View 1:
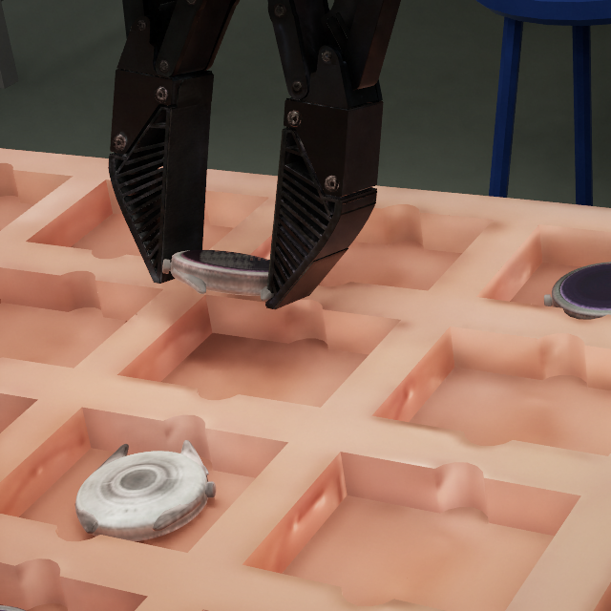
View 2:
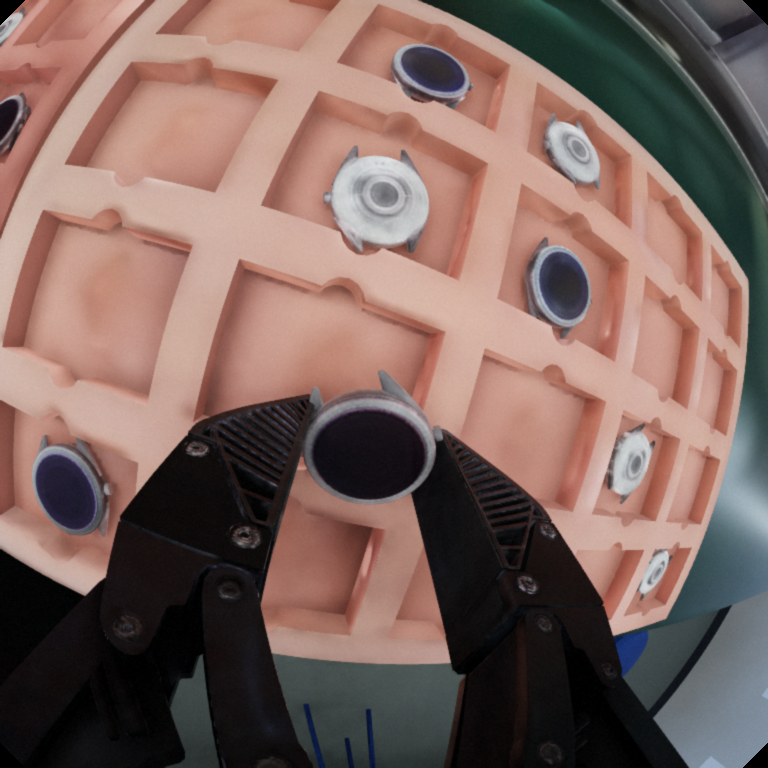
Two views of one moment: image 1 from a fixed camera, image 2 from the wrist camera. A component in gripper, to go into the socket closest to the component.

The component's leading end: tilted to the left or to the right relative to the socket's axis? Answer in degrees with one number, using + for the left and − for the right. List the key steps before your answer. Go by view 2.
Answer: Leading end at (369, 440)
10 mm back along its center line: (369, 458)
If it were straight, that would be at (376, 448)
The difference has a component of 6.6 px to the left
At about 3.18 px/mm, that's 6.6 / 3.18 = 2.1 mm
Its back end leans asin(2.1 / 10) = 12° that way, so its leading end points to the right
Answer: -12
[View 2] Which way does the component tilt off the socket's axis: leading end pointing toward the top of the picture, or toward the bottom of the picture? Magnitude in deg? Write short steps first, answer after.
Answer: Leading end at (369, 440)
10 mm back along its center line: (369, 458)
If it were straight, that would be at (376, 448)
The difference has a component of 10.2 px toward the bottom of the picture
At about 3.1 px/mm, that's 10.2 / 3.1 = 3.3 mm
Its back end leans asin(3.3 / 10) = 19° that way, so its leading end points toward the top of the picture
Answer: up, 19°
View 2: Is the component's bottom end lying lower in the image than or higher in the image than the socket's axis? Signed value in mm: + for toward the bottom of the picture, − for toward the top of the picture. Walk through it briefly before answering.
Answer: Leading end at (369, 440), socket at (321, 375)
Gap along the axis ≈ 12.7 mm
Pushed straight in, it lands at (361, 432)
Its miss has a component of 58.6 px toward the bottom of the picture
Scale that way ≈ 2.77 px/mm
Offset = 58.6 / 2.77 = 21.2 mm
Answer: 21.2
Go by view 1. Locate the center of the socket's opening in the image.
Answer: (259, 348)
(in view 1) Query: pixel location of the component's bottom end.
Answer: (228, 288)
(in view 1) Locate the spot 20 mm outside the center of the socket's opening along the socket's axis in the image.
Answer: (251, 296)
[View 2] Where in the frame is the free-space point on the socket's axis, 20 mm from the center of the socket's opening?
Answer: (327, 379)
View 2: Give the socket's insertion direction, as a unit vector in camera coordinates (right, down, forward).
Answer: [-0.25, -0.09, 0.96]
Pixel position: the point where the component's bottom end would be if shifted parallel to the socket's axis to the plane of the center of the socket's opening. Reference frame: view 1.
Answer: (233, 320)
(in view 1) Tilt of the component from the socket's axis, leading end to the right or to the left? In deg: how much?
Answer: left, 17°
